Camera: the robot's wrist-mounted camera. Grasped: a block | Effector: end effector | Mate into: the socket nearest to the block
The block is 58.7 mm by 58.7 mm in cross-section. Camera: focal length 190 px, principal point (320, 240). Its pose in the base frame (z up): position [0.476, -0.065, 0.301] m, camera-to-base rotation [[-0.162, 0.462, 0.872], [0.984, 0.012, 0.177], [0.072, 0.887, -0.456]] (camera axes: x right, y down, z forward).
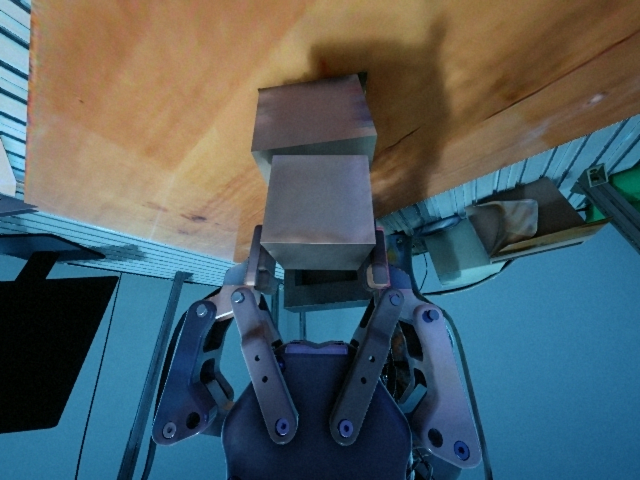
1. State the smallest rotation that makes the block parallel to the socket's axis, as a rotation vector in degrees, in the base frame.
[2, -5, 5]
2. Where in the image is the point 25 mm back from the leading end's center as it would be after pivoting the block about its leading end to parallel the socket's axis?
(316, 219)
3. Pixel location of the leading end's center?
(320, 235)
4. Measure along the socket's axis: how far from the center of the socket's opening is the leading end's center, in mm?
Hard to tell from this far: roughly 32 to 52 mm. A closer look would help.
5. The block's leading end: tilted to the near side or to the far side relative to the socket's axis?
far side
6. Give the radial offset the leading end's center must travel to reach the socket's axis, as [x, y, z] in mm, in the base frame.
[0.6, -1.9, -0.1]
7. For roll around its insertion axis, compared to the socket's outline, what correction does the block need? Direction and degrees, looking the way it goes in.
Counterclockwise 6°
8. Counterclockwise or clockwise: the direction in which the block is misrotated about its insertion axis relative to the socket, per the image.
clockwise
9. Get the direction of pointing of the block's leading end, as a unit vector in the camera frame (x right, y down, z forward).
[0.02, 0.37, 0.93]
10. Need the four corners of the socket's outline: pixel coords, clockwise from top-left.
(294, 231), (349, 224), (358, 279), (294, 286)
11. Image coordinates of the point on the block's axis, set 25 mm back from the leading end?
(320, 222)
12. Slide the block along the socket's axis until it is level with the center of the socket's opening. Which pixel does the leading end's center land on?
(325, 253)
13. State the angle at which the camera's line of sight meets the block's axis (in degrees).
23 degrees
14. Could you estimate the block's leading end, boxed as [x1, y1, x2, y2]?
[283, 205, 357, 270]
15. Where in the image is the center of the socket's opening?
(323, 253)
